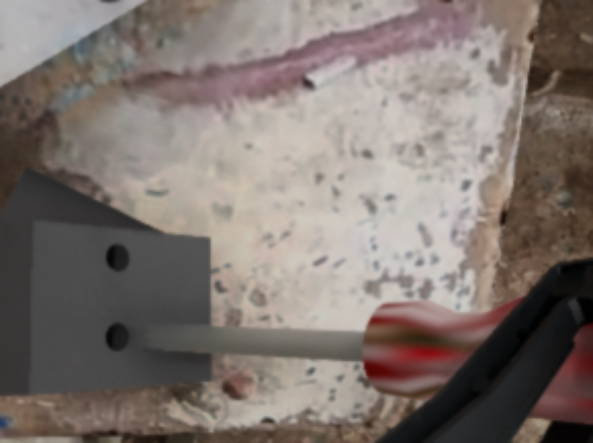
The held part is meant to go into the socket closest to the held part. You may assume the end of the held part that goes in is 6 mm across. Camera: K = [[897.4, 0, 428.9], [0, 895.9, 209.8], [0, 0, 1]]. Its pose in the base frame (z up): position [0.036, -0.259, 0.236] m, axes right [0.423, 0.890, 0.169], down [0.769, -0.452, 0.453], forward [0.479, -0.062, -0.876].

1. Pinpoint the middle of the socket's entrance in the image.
x=117, y=337
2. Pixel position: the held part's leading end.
x=135, y=335
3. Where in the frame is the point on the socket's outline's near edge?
x=105, y=337
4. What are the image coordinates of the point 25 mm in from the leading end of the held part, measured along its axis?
x=210, y=339
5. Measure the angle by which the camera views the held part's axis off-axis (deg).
39
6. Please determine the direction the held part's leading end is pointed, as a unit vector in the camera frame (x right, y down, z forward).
[-0.84, 0.04, 0.55]
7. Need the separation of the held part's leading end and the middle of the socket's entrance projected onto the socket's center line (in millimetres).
2
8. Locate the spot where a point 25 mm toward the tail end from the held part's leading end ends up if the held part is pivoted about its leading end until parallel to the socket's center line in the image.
x=209, y=330
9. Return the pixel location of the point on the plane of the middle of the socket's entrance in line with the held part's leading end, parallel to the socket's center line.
x=131, y=335
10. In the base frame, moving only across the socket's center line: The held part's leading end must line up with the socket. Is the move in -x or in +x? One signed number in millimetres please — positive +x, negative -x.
-3
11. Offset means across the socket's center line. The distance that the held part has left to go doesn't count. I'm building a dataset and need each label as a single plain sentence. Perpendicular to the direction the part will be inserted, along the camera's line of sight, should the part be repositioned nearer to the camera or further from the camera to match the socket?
It should be repositioned nearer to the camera.
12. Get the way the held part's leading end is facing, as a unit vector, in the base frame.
[-0.06, -0.80, -0.60]
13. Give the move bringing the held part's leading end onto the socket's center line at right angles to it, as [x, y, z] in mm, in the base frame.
[-2.6, -1.6, 2.4]
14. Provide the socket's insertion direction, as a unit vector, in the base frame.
[0.00, -0.83, -0.56]
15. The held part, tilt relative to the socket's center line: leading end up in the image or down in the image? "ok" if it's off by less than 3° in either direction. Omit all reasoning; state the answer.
up
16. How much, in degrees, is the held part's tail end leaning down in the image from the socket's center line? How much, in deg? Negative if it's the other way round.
4
